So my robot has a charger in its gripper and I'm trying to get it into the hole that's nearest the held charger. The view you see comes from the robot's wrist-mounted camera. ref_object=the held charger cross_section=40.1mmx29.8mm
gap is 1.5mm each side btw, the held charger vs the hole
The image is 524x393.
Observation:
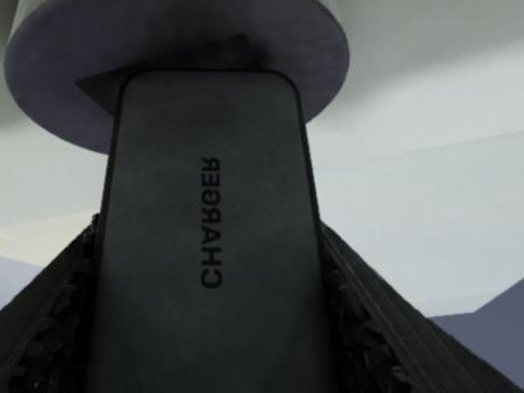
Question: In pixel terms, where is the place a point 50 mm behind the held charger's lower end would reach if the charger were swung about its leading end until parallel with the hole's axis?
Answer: (227, 334)

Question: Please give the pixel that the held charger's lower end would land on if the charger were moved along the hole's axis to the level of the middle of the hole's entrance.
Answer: (206, 91)

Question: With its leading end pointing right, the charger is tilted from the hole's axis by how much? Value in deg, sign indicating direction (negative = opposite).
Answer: +4

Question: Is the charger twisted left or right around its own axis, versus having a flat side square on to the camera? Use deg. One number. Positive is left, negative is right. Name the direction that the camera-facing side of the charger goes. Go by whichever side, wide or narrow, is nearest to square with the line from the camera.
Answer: -2

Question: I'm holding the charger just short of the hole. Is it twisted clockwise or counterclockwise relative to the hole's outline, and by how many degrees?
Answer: Clockwise, 22 degrees.

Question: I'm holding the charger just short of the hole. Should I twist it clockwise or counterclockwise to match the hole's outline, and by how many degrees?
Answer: Counterclockwise, 22 degrees.

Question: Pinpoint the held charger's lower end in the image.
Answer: (207, 99)

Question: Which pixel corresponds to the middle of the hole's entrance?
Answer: (182, 93)

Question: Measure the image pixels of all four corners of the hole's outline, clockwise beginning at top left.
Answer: (72, 81), (245, 31), (278, 103), (136, 138)

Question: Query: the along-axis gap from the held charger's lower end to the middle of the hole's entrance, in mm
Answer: 2.5 mm

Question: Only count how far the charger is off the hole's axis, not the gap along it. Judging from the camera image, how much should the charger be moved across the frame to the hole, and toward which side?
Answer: 6.4 mm toward the left

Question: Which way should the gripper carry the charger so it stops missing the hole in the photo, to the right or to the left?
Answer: It should carry it to the left.

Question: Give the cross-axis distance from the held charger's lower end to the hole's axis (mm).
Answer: 6.4 mm
